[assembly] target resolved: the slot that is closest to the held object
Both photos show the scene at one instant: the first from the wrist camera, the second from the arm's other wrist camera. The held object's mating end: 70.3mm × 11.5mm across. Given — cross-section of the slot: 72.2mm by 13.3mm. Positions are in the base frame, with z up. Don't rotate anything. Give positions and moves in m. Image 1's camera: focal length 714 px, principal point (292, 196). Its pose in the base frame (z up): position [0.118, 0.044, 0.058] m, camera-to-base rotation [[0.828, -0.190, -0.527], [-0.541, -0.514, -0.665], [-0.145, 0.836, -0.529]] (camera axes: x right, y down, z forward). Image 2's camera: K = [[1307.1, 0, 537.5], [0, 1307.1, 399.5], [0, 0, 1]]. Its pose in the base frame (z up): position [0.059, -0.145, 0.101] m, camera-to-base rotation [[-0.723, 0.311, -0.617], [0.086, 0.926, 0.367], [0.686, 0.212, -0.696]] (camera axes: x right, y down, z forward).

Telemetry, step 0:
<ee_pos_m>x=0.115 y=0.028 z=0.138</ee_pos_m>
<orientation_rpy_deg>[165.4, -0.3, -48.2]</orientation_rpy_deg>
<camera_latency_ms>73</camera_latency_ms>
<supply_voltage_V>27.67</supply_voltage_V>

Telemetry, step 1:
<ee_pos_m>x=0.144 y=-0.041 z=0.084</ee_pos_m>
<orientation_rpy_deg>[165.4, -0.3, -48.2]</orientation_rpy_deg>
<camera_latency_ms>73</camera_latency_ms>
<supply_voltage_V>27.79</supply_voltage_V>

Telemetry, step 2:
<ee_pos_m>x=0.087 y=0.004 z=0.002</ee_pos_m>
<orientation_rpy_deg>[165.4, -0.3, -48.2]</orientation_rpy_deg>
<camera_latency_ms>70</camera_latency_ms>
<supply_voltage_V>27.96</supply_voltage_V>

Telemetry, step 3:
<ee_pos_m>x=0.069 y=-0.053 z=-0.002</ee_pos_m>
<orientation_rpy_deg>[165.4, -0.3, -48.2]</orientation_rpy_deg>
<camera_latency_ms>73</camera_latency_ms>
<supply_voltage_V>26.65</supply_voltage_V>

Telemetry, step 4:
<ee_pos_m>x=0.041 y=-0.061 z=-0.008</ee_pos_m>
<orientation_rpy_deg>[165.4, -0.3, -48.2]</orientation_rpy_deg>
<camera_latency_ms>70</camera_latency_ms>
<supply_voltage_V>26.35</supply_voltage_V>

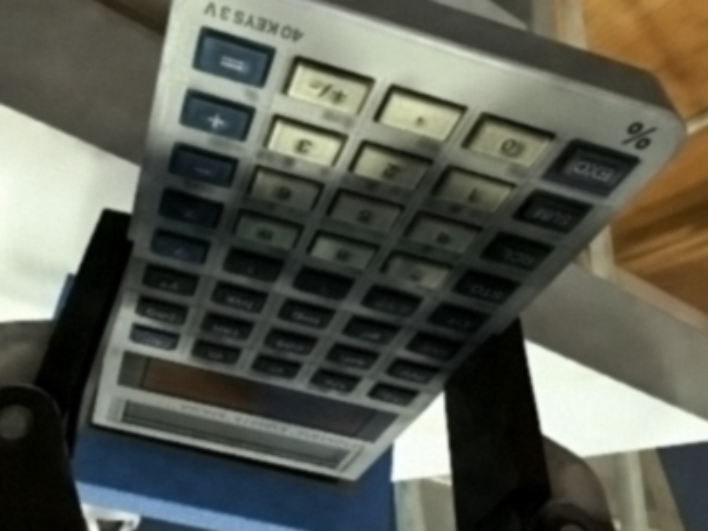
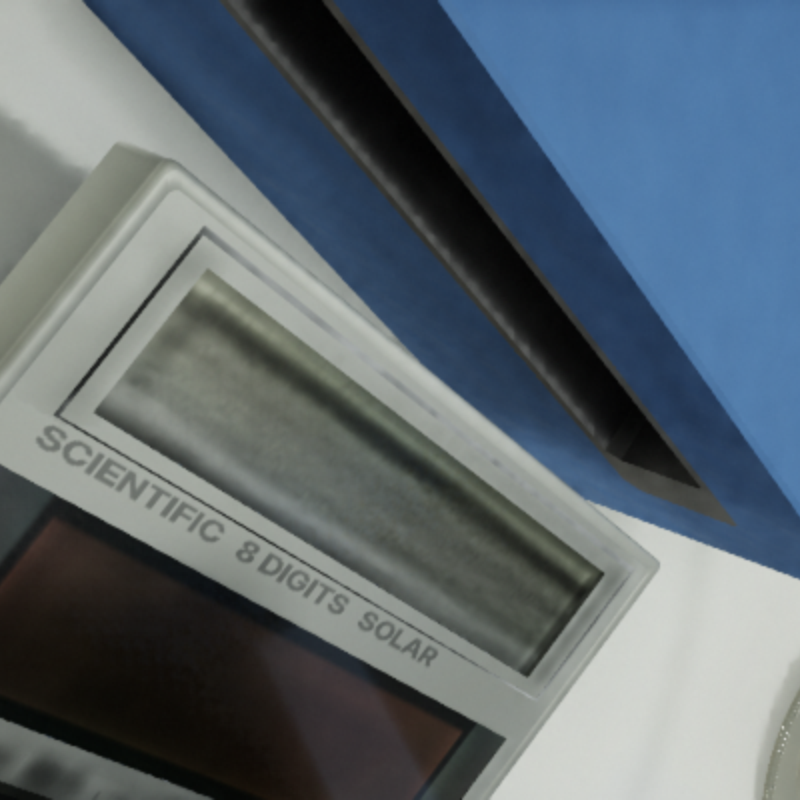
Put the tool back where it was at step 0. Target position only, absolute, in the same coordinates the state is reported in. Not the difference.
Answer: x=0.115 y=0.028 z=0.138

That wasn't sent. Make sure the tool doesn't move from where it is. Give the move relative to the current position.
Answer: x=0.000 y=0.000 z=0.000

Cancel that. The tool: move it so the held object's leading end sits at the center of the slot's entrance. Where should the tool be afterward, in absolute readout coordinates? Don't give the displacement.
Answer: x=0.032 y=-0.069 z=-0.010
